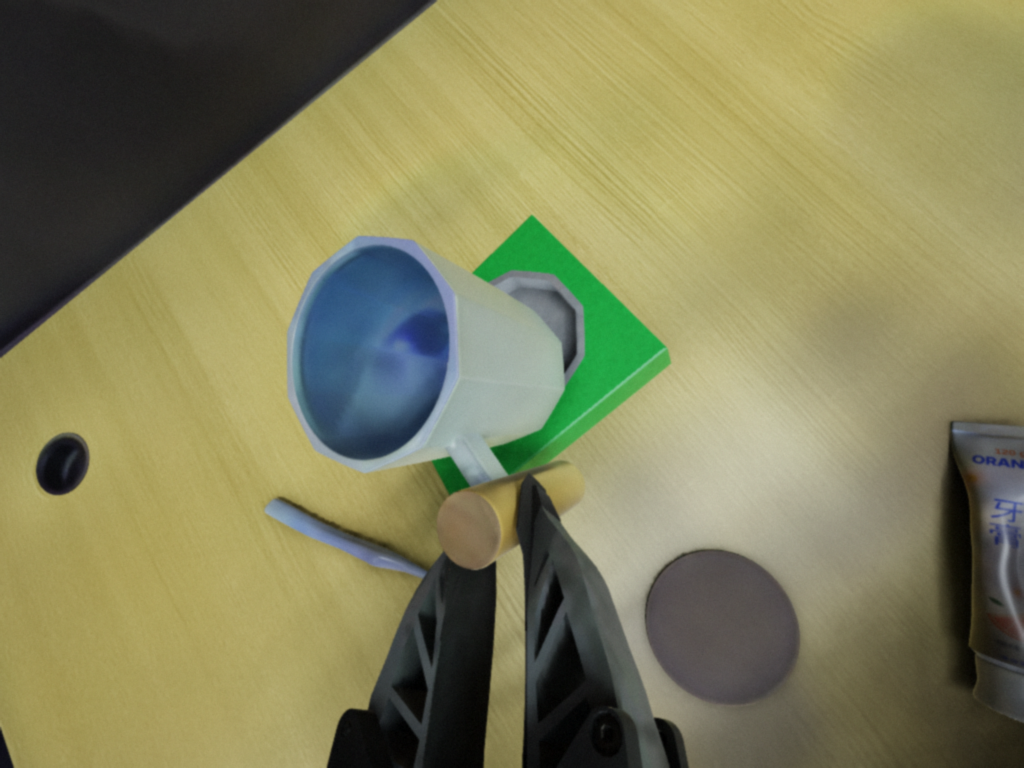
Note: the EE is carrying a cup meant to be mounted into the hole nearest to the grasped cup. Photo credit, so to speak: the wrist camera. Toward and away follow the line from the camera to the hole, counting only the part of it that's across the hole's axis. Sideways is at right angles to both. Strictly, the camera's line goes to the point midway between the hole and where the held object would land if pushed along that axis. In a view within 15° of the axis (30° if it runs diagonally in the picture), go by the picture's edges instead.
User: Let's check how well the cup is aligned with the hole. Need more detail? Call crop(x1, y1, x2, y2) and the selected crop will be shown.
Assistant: crop(310, 240, 700, 630)
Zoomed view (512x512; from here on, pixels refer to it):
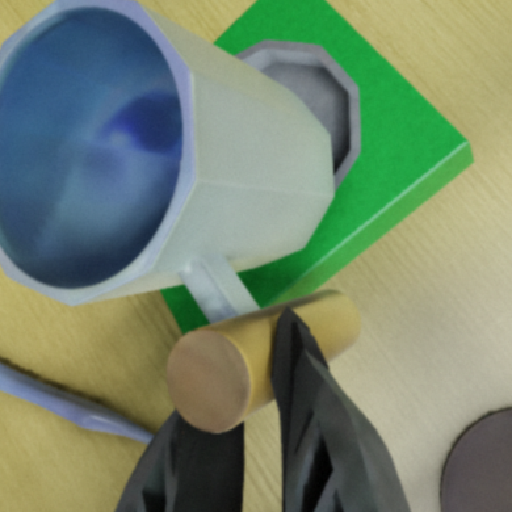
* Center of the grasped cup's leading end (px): [249, 175]
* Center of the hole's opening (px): [262, 133]
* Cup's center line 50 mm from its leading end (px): [184, 164]
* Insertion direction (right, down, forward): [0.42, 0.22, 0.88]
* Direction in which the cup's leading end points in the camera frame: [0.44, 0.05, 0.89]
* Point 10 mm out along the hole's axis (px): [252, 126]
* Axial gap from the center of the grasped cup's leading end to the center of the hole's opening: 0.9 cm
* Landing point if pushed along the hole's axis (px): [258, 179]
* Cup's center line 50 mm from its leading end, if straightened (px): [187, 141]
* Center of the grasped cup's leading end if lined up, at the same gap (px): [254, 127]
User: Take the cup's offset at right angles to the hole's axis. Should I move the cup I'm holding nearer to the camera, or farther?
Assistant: I should move it farther.
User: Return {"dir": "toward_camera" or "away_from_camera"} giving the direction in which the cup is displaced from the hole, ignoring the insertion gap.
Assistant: {"dir": "toward_camera"}
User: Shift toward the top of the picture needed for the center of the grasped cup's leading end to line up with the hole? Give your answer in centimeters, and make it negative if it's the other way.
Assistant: 1.9
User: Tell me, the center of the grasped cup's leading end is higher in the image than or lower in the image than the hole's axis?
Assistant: Lower
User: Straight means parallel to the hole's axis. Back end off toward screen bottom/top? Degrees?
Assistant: Toward screen bottom, 9°
